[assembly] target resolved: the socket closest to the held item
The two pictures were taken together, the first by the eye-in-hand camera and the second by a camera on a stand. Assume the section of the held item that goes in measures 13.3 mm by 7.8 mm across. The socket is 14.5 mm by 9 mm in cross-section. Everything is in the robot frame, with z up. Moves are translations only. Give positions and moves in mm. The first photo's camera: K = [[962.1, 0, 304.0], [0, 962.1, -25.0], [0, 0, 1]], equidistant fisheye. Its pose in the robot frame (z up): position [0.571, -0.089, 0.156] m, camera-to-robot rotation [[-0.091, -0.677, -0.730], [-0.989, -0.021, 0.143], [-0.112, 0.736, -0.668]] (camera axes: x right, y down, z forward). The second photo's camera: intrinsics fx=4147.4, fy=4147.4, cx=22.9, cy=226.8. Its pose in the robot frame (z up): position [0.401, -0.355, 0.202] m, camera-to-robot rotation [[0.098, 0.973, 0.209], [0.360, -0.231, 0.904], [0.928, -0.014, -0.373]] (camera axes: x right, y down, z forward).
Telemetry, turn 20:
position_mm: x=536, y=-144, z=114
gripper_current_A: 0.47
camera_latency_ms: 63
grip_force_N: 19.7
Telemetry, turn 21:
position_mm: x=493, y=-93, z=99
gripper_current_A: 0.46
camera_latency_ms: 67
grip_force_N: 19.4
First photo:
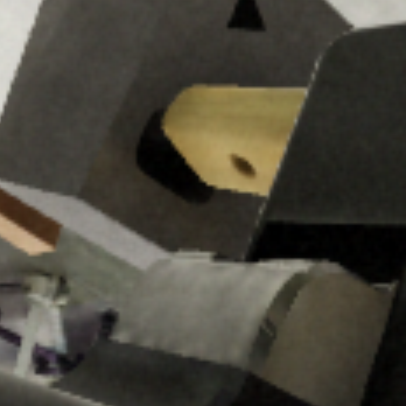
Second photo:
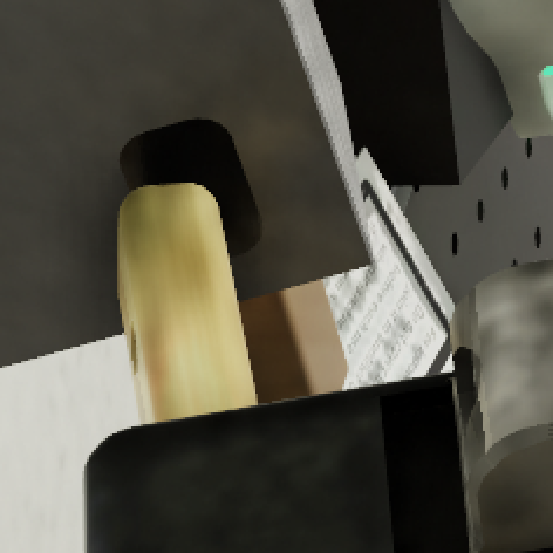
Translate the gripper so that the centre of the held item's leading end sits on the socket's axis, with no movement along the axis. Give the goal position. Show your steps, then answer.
Now at x=493, y=-93, z=99
Move by x=-2, y=0, z=3
x: 493 - 2 = 491
y: -93 + 0 = -93
z: 99 + 3 = 102
=> x=491, y=-93, z=102
